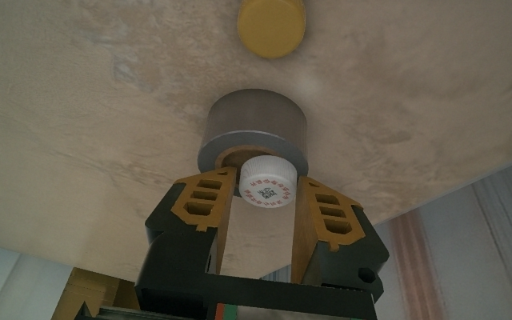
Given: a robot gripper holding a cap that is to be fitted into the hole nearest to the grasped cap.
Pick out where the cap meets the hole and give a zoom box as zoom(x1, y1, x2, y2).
zoom(190, 120, 340, 270)
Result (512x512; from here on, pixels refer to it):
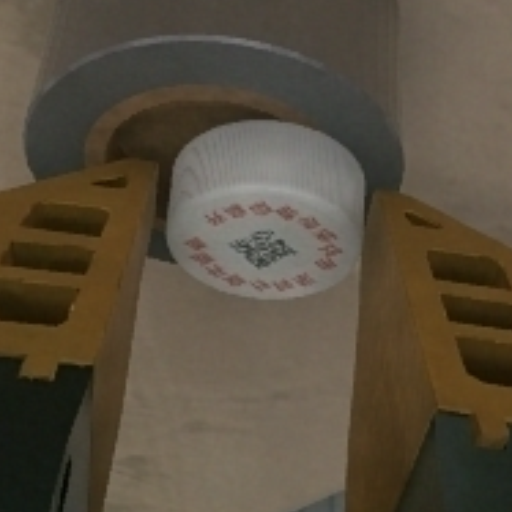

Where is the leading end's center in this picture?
(268, 182)

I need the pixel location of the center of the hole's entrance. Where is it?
(211, 169)

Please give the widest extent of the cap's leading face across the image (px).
192 px

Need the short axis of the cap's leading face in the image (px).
117 px

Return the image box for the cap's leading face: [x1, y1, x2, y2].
[173, 119, 364, 238]

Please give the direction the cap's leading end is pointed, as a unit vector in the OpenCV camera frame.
[0.09, -0.76, 0.65]

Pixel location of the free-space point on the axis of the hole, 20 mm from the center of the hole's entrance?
(199, 277)

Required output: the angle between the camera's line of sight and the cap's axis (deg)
52 degrees

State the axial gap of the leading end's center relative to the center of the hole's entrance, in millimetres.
1 mm

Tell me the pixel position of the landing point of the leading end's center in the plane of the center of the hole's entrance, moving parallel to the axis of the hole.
(268, 179)

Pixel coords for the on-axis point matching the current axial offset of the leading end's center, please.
(211, 172)

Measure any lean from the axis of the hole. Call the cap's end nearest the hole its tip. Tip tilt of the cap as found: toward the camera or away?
As found, the tip is tilted 2° away from the camera.

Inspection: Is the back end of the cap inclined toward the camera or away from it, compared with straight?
The back end is inclined 2° toward the camera.

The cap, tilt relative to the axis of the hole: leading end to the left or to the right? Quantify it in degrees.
0 degrees
